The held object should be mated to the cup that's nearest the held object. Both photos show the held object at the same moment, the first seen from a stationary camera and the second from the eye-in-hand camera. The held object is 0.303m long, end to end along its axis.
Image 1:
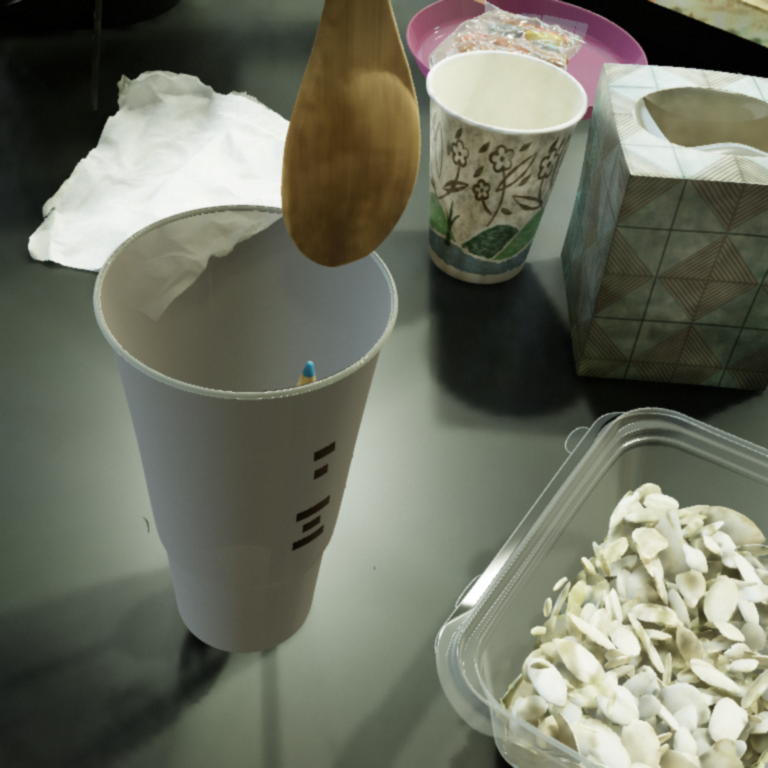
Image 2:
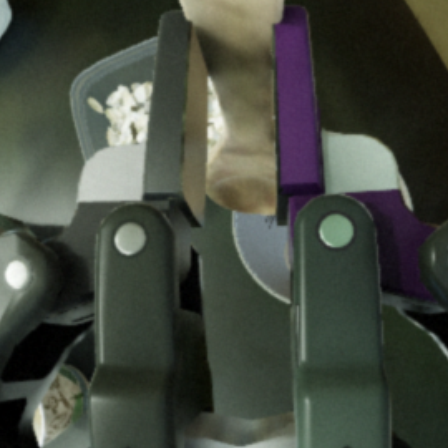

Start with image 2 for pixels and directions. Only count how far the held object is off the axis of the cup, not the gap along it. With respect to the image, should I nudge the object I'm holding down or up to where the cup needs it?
down
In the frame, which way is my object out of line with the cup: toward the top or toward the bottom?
top
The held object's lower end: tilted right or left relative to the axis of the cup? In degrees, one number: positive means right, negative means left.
-4
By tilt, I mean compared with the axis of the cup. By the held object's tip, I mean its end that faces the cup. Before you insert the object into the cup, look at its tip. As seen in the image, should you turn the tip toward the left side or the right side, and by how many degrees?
The right side, 4 degrees
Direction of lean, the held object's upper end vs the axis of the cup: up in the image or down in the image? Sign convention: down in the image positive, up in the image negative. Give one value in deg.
1
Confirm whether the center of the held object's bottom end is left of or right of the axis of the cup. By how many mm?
Left, 35.2 mm
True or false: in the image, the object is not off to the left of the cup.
False
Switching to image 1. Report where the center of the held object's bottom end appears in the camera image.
(346, 260)
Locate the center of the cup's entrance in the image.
(248, 290)
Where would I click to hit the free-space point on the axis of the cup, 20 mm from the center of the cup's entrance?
(248, 240)
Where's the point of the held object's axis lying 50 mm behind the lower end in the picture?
(346, 131)
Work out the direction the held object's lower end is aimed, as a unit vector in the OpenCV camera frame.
[-0.03, 0.70, 0.71]
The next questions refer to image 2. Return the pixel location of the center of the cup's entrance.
(323, 217)
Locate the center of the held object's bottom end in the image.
(257, 209)
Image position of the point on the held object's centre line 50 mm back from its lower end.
(253, 186)
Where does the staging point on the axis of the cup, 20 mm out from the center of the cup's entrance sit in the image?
(325, 210)
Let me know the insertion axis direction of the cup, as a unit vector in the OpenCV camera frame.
[0.07, 0.32, 0.95]
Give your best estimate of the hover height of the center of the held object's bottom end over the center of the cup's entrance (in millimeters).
2.9 mm
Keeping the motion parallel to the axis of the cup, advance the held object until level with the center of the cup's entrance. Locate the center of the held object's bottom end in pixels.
(258, 210)
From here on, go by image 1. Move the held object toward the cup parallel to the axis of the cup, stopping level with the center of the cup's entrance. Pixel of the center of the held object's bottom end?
(346, 267)
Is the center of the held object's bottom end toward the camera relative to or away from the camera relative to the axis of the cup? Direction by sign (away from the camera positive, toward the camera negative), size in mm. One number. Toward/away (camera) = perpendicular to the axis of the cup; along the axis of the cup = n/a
15.1
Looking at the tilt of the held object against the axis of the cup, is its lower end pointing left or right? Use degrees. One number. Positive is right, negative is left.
4
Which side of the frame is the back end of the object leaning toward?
Left
